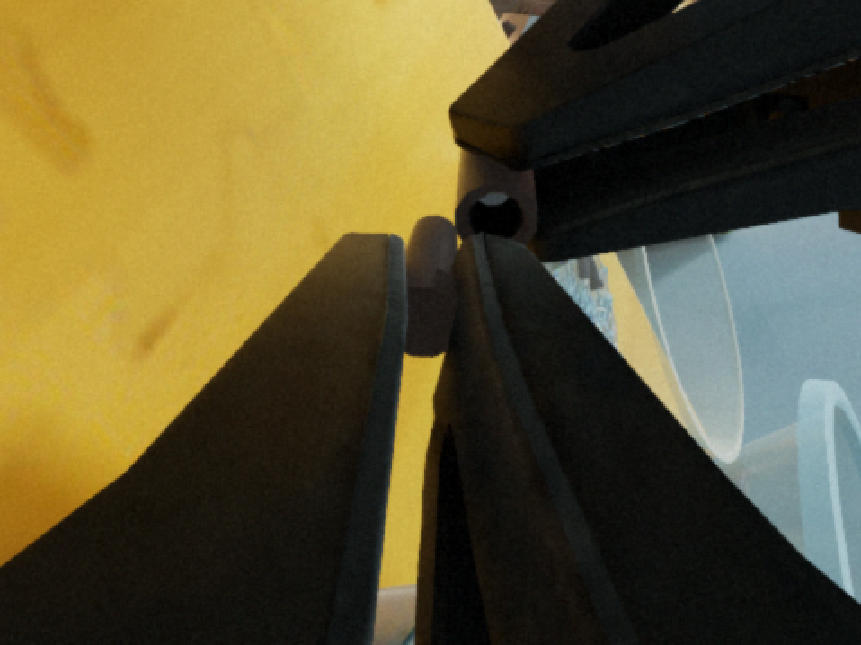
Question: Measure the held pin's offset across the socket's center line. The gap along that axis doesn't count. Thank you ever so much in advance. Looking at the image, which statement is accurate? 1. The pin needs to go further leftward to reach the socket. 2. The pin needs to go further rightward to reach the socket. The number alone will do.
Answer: 2
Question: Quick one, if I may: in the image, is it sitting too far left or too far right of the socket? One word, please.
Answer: left
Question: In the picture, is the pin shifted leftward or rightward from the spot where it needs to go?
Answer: It's shifted leftward.
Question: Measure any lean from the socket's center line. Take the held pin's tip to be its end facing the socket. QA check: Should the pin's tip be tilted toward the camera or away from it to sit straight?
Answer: The tip should be tilted 3.6° toward the camera.
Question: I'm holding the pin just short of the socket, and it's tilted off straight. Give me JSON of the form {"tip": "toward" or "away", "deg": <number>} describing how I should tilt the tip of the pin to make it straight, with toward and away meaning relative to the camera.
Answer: {"tip": "toward", "deg": 3.6}
